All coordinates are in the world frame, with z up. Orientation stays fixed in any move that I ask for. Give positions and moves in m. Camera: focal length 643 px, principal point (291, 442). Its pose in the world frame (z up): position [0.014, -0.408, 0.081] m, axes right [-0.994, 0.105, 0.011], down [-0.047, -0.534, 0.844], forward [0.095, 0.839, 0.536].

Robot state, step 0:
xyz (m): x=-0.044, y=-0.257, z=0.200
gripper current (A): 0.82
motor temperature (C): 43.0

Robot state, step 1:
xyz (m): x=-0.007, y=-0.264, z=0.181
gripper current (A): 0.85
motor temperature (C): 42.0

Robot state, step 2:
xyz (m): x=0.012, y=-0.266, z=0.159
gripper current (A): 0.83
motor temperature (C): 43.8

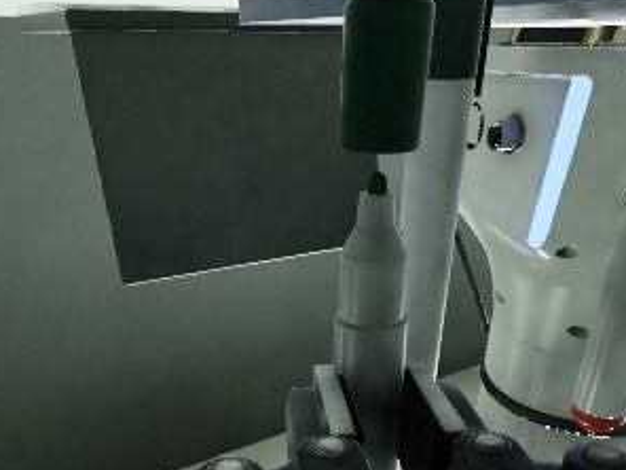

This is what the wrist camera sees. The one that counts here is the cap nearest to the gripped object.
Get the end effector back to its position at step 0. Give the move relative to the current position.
x=-0.056, y=0.009, z=0.041
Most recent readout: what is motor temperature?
43.8 C
